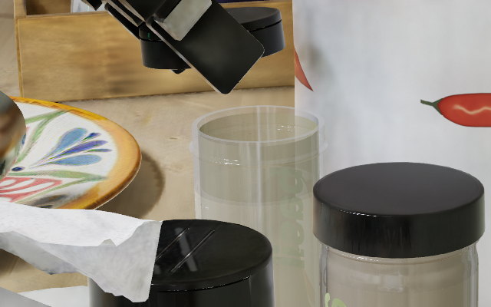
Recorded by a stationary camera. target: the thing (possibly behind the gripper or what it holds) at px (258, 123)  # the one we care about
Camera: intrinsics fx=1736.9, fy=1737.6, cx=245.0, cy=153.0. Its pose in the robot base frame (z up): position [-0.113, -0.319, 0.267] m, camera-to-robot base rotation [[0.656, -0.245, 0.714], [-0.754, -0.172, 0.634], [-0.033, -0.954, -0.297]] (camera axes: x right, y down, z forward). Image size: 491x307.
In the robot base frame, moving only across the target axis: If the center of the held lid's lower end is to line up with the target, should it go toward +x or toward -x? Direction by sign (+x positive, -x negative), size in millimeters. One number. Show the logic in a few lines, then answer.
Move to the right ≈ 14.5 mm, along [0.67, -0.74, 0.00]
Move further from the camera ≈ -21.2 mm, along [0.74, 0.67, 0.00]
x: 14.5 × 0.67 + -21.2 × 0.74 = -6.0 mm
So: -6.0
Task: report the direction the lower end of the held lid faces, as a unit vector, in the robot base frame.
[-0.01, -0.13, -0.99]
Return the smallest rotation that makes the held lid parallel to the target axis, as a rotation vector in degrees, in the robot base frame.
[7, 0, 0]
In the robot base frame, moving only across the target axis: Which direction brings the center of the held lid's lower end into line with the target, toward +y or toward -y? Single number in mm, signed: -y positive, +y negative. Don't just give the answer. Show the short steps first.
Move to the right ≈ 14.5 mm, along [0.67, -0.74, 0.00]
Move further from the camera ≈ -21.2 mm, along [0.74, 0.67, 0.00]
y: 14.5 × -0.74 + -21.2 × 0.67 = -24.9 mm
So: 24.9
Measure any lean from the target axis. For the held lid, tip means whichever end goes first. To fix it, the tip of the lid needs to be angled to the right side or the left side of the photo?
It needs to be angled to the left side.
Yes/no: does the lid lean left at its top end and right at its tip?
yes
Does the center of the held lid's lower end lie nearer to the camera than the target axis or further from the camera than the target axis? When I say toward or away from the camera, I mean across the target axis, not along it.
further
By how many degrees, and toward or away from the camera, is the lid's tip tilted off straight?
5 degrees, toward the camera.
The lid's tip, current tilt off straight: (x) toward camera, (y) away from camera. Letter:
x
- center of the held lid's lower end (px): (214, 55)
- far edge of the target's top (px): (256, 105)
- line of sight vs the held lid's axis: 81 degrees
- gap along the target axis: 19.6 mm
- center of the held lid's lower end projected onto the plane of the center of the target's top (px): (216, 108)
